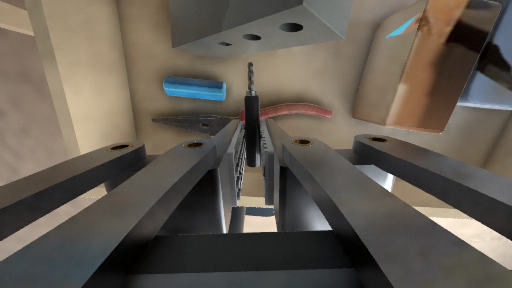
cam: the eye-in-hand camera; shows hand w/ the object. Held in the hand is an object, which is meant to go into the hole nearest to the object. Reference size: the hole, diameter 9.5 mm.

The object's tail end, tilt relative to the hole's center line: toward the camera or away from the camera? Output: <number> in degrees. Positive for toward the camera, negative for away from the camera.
-4
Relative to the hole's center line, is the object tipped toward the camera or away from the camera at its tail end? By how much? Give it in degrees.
Away, 4 deg
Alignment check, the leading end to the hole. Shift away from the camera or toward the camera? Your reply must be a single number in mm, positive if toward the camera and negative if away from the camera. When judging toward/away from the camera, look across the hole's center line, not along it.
5.6
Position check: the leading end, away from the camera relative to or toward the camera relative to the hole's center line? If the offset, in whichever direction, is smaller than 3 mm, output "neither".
Away
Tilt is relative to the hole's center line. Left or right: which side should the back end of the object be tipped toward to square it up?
Left
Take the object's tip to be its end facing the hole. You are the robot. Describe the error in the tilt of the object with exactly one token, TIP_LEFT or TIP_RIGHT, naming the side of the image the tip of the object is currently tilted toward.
TIP_LEFT
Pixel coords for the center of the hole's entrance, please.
(251, 37)
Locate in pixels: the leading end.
(250, 62)
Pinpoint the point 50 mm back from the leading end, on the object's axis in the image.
(253, 148)
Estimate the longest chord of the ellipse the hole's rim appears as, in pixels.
20 px
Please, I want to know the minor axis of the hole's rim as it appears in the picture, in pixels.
6 px
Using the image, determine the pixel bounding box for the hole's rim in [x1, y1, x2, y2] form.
[241, 33, 261, 40]
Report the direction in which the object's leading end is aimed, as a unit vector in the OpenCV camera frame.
[-0.03, -0.93, -0.37]
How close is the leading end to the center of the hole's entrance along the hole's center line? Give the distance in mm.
9.9 mm
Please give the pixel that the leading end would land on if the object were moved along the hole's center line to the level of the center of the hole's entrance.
(251, 40)
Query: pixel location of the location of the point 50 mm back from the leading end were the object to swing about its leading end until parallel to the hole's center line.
(244, 150)
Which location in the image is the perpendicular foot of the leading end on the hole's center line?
(250, 60)
